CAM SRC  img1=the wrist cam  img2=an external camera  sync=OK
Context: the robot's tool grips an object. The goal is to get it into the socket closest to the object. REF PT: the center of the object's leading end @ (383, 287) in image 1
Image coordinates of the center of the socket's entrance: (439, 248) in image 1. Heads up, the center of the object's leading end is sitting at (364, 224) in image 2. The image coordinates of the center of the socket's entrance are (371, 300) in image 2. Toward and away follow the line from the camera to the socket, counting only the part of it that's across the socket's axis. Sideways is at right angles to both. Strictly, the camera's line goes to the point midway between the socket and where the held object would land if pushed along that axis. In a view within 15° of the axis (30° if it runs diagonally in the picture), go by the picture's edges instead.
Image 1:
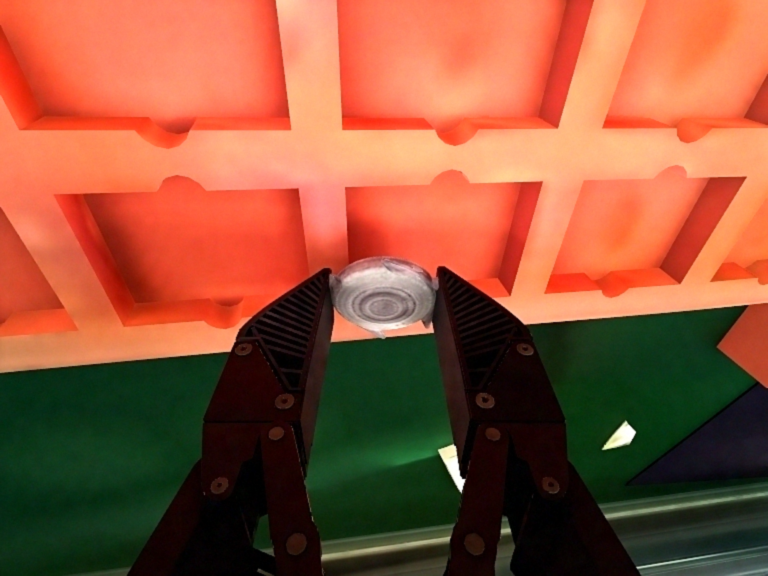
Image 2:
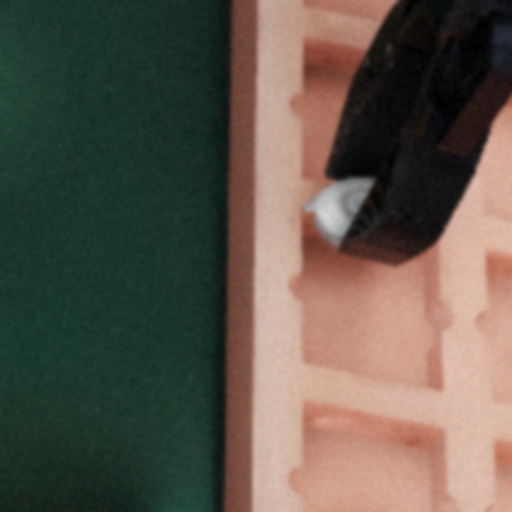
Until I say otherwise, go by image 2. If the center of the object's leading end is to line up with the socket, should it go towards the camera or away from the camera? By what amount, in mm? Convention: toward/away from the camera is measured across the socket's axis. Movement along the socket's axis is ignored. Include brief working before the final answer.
Image 2: leading end at (364, 224), socket at (371, 300)
Image 1: leading end at (383, 287), socket at (439, 248)
Let g be the gap along the axis, d the offset away from image 2's camera, and s the offset to the right in image 2
s ≈ -18.8 mm
In image 2 it looks 24.8 mm out along the axis: 0.69 g + 0.72 d + 0.01 s = 24.8
In image 1 it looks 3.2 mm out along the axis: 0.59 g - 0.66 d - 0.46 s = 3.2
Solving: g = 14.3 mm, d = 21.0 mm
Final answer: Towards, 21.0 mm
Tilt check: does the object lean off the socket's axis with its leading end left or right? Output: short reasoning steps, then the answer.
Leading end at (364, 224)
10 mm back along its center line: (366, 205)
If it were straight, that would be at (373, 209)
The difference has a component of 7.5 px left
At about 2.46 px/mm, that's 7.5 / 2.46 = 3.0 mm
Its tail end leans asin(3.0 / 10) = 17° that way, so its leading end points right
Final answer: Right
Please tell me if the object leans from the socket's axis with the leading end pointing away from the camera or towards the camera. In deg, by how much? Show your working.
Leading end at (364, 224)
10 mm back along its center line: (366, 205)
If it were straight, that would be at (373, 209)
The difference has a component of 0.5 px away from the camera
At about 1.74 px/mm, that's 0.5 / 1.74 = 0.3 mm
Its tail end leans asin(0.3 / 10) = 2° that way, so its leading end points towards the camera
Final answer: Towards, 2°
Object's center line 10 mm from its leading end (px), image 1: (383, 307)
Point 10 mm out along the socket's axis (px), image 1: (445, 261)
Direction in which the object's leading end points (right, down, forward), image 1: [0.00, -0.79, 0.61]
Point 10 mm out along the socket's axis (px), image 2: (380, 285)
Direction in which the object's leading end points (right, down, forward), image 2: [-0.10, 0.73, 0.67]
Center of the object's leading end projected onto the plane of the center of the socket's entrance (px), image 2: (351, 244)
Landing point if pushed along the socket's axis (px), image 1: (378, 268)
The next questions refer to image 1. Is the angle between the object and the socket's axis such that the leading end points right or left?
Right
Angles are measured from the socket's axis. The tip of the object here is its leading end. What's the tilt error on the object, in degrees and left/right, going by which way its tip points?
14° right
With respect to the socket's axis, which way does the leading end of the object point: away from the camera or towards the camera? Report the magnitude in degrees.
Towards, 11°
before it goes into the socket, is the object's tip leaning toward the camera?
yes
